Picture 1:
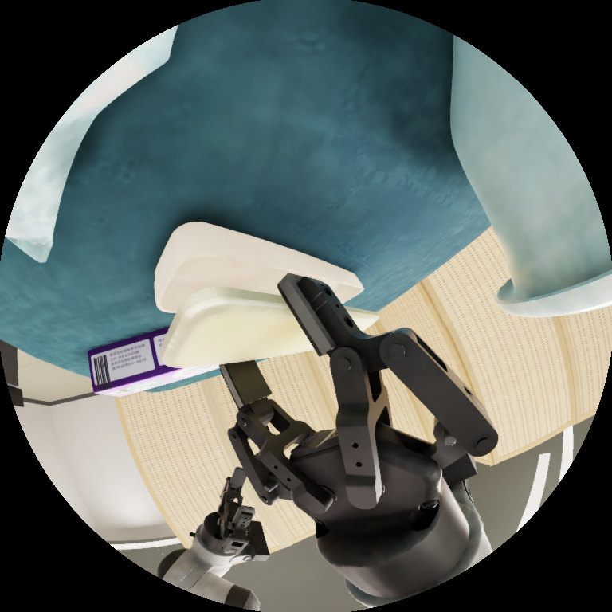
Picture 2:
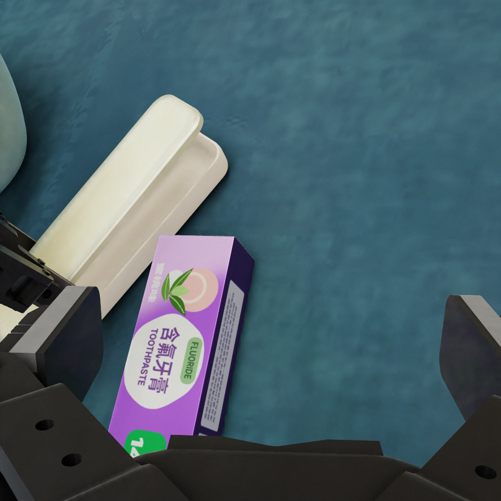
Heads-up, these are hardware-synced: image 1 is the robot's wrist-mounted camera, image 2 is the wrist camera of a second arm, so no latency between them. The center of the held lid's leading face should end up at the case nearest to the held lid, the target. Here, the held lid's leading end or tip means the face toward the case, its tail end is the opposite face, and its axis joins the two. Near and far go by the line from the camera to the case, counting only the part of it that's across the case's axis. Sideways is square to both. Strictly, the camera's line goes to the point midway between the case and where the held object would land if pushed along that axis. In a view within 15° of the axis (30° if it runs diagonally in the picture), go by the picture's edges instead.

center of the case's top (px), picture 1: (298, 295)
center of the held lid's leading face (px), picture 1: (313, 328)
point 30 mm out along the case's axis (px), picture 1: (315, 332)
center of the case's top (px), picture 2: (115, 237)
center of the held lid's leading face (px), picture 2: (93, 220)
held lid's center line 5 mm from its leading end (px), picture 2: (88, 216)
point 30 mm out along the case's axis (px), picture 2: (91, 217)
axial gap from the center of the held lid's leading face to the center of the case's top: 0.0265 m
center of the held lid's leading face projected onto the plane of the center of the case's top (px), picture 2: (114, 237)
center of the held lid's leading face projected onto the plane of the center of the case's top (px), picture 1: (298, 295)
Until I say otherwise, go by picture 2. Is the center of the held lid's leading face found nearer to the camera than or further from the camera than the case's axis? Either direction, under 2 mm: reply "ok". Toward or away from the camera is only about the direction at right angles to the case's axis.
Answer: ok
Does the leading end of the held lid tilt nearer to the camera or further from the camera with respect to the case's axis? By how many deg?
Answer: 8.3 deg nearer
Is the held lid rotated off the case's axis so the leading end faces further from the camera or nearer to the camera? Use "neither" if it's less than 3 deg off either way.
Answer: nearer
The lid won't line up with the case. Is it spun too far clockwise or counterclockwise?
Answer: It's spun 1.6° too far clockwise.
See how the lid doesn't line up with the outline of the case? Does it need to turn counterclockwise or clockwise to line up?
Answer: counterclockwise
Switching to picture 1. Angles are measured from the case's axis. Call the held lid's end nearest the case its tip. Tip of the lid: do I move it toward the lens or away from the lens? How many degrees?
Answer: Toward the lens, 7.1°
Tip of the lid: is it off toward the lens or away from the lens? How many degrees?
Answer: Away from the lens, 7.1°
